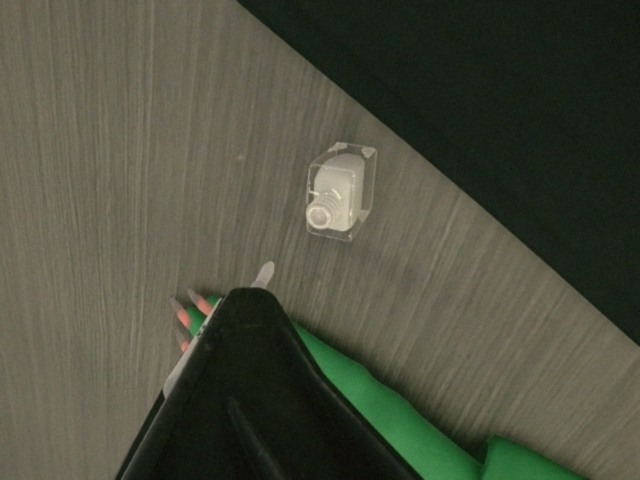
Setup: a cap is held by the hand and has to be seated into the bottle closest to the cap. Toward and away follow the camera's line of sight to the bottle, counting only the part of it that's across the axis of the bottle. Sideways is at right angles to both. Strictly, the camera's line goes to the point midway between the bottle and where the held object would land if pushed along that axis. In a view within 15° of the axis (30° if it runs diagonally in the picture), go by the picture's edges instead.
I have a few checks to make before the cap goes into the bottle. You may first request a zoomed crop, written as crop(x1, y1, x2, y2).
crop(200, 170, 330, 300)
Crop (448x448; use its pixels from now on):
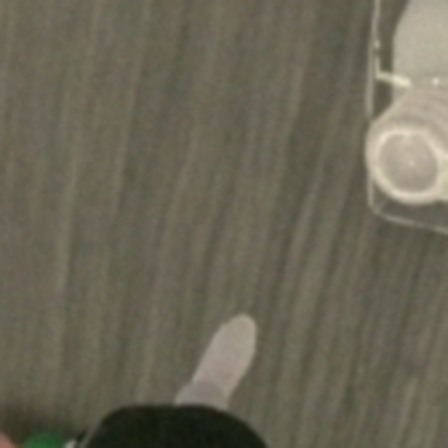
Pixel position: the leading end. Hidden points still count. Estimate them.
(245, 325)
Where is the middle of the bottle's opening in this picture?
(406, 164)
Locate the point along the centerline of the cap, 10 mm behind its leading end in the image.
(211, 386)
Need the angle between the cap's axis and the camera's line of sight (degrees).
38
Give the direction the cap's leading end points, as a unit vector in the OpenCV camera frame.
[0.22, -0.50, 0.84]
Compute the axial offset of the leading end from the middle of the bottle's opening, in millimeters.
39.5
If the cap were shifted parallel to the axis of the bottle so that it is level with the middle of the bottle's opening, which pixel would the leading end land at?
(406, 150)
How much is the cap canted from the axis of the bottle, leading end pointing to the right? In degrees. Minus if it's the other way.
-8
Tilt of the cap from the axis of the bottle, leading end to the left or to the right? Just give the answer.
left
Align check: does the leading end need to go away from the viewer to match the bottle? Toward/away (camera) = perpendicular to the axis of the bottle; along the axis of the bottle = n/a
yes
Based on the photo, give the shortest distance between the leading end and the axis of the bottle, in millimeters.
1.7
